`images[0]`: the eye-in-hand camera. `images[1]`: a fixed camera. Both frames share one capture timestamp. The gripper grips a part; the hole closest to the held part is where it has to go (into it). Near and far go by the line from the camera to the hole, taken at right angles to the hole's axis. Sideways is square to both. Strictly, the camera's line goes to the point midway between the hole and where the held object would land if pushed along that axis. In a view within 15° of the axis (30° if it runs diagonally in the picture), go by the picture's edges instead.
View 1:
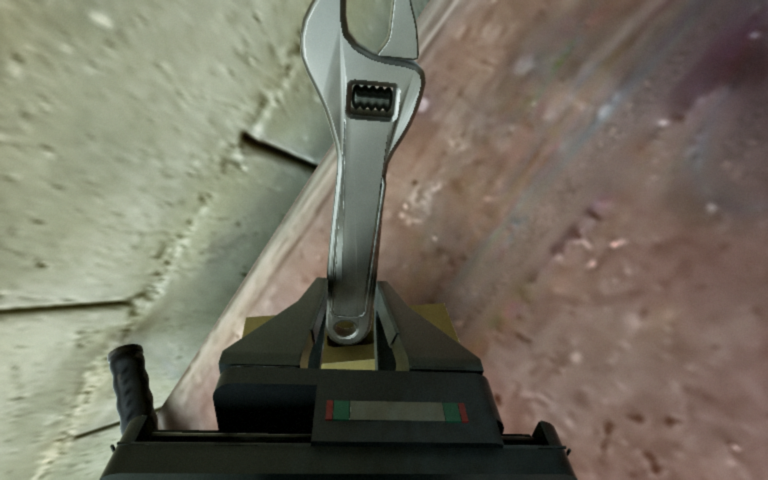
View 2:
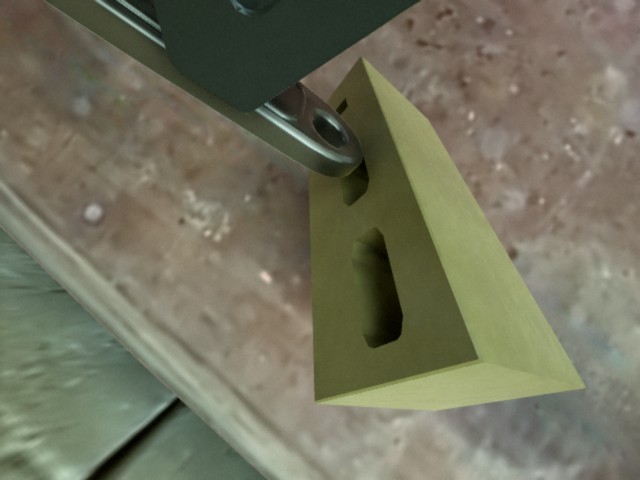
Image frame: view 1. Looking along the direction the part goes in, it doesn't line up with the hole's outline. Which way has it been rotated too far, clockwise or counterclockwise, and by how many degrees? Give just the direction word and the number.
clockwise 5

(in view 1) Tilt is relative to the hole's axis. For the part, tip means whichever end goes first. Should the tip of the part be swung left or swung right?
It should be swung right.

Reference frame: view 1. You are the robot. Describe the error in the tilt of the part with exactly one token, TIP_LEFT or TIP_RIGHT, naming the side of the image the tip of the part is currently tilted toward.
TIP_LEFT

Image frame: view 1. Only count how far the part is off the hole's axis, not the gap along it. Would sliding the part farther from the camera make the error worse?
No

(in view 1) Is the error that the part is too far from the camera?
No

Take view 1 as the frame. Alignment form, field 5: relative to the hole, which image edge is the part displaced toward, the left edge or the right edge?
Left edge

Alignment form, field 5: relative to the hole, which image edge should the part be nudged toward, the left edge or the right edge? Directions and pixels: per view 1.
Right edge
